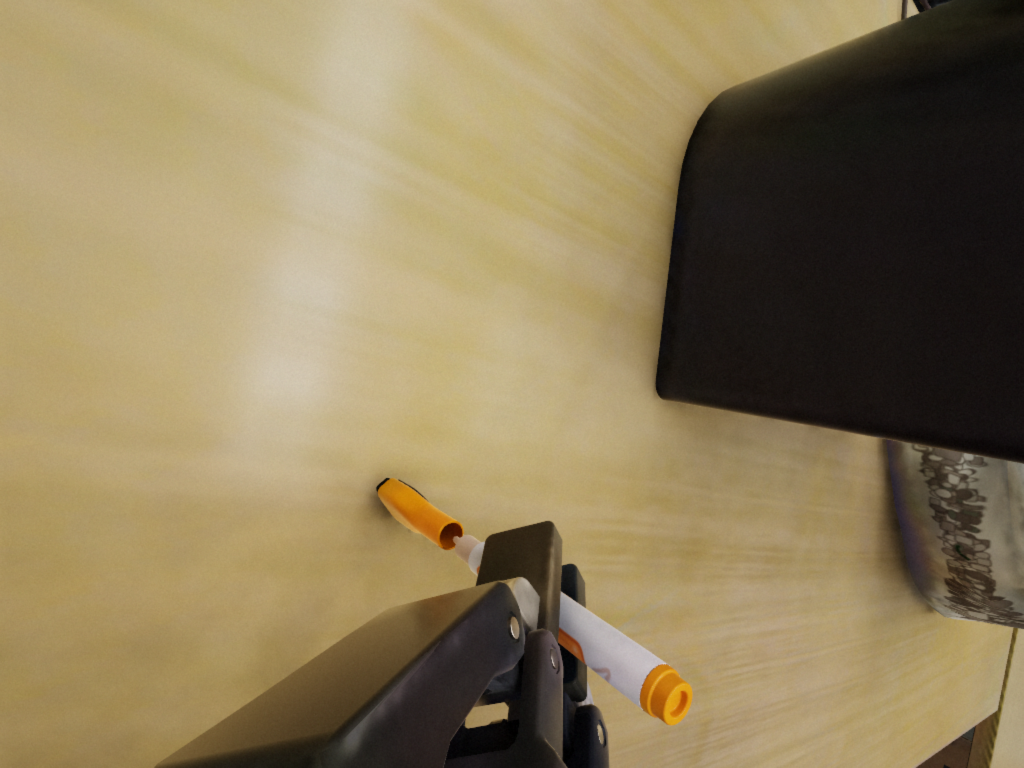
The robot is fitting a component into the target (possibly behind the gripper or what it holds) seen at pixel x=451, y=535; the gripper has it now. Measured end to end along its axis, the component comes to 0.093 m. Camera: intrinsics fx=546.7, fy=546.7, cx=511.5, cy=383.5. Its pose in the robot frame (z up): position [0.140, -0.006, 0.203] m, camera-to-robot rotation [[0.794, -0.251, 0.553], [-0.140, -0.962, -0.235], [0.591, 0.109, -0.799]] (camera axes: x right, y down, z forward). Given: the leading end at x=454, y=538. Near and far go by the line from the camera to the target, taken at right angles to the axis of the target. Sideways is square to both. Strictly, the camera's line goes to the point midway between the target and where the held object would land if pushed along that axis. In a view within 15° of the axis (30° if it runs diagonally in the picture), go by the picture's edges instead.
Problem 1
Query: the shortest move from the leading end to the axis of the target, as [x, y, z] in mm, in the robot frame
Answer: [0.0, 0.3, 0.0]
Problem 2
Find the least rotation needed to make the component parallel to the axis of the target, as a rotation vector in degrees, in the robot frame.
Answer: [-1, 2, 0]
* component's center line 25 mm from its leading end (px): x=494, y=568
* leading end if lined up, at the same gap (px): x=454, y=537
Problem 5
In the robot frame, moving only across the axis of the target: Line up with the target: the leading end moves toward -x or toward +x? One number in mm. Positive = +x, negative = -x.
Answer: 0.0
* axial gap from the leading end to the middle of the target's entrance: 2.2 mm
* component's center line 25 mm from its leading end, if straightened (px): x=496, y=566
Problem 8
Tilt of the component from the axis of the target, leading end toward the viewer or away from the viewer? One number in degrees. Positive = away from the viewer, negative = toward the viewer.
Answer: 1
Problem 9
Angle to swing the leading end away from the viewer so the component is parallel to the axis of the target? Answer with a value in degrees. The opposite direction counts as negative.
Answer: -1
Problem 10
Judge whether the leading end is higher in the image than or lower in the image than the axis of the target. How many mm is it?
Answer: 0.2 mm lower
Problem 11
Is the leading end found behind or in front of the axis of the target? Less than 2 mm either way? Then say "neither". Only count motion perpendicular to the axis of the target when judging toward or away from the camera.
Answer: neither
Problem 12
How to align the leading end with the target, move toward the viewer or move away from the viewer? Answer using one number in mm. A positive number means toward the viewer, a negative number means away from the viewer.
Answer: 0.3
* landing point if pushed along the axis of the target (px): x=451, y=536
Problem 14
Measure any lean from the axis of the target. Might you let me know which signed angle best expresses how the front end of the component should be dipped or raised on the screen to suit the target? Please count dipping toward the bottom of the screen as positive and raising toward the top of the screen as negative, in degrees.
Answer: +2°
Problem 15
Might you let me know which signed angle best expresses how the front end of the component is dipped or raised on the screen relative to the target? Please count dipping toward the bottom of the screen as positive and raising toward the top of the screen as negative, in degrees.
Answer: -2°
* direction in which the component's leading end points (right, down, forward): [-0.56, -0.13, 0.82]
